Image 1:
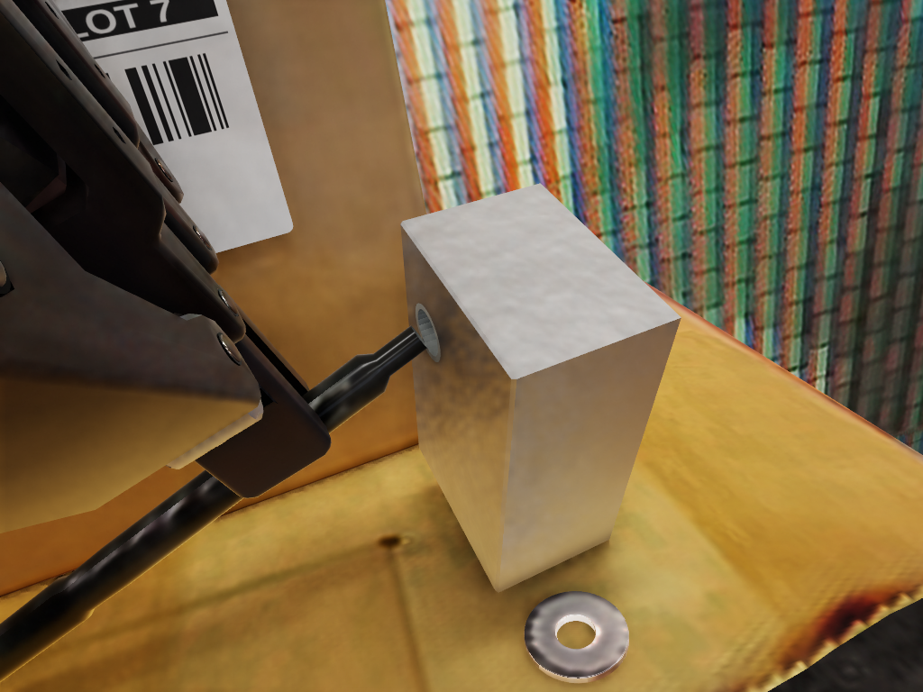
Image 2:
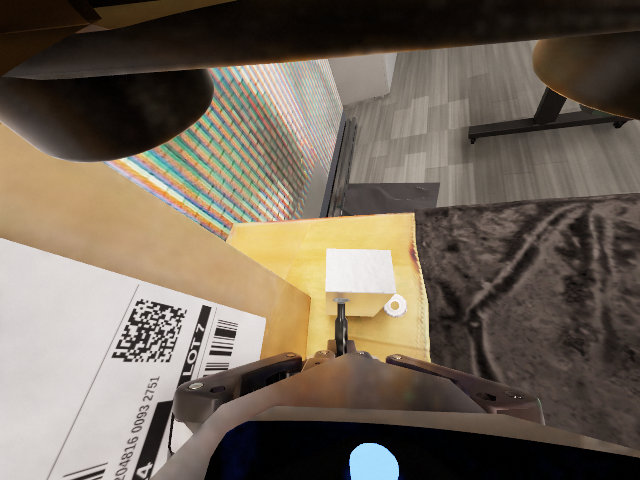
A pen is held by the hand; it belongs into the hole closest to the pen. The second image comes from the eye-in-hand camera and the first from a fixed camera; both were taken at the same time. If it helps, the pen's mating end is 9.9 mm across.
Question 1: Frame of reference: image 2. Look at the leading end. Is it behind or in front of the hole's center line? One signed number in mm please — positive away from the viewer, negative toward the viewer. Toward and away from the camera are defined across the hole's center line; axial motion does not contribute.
0.3
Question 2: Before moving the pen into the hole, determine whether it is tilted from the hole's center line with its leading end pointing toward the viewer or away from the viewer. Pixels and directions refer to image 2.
Toward
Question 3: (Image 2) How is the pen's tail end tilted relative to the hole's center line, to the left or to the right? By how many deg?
Left, 1 deg
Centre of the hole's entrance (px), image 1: (427, 332)
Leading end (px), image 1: (419, 336)
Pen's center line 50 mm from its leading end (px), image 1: (235, 475)
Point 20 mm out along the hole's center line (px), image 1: (338, 362)
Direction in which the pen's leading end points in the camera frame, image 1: [0.80, -0.60, -0.04]
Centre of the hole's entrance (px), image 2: (341, 300)
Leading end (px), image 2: (341, 303)
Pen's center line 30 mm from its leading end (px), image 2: (341, 343)
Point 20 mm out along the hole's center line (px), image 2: (341, 328)
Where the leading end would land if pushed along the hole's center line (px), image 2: (341, 300)
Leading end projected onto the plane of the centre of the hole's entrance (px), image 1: (427, 333)
